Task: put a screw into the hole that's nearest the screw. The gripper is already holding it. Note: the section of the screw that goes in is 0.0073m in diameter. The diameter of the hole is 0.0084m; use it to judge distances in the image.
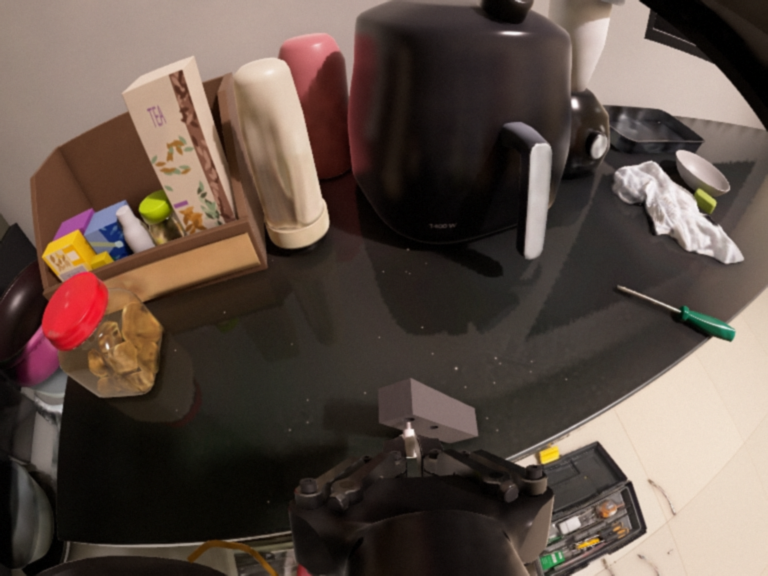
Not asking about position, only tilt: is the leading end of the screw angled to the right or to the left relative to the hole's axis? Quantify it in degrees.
0°
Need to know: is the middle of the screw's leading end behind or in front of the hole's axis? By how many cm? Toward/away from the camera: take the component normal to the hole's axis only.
Hard to tell from this view: somewhere between 0.50 cm in front and 0.50 cm behind. I'd look again from closer, or from another side.
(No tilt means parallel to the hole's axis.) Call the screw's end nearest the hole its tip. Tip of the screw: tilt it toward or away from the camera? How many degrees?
Away, 9°
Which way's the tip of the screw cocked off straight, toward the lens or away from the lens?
Toward
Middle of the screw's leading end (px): [408, 422]
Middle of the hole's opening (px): [408, 419]
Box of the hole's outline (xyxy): [401, 417, 414, 421]
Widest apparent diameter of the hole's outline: 13 px
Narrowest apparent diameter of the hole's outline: 4 px
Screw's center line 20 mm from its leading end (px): [409, 452]
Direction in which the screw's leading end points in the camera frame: [-0.03, -0.87, 0.50]
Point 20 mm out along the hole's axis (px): [409, 449]
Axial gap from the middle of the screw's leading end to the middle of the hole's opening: 0.15 cm
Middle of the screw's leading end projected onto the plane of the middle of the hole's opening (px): [407, 419]
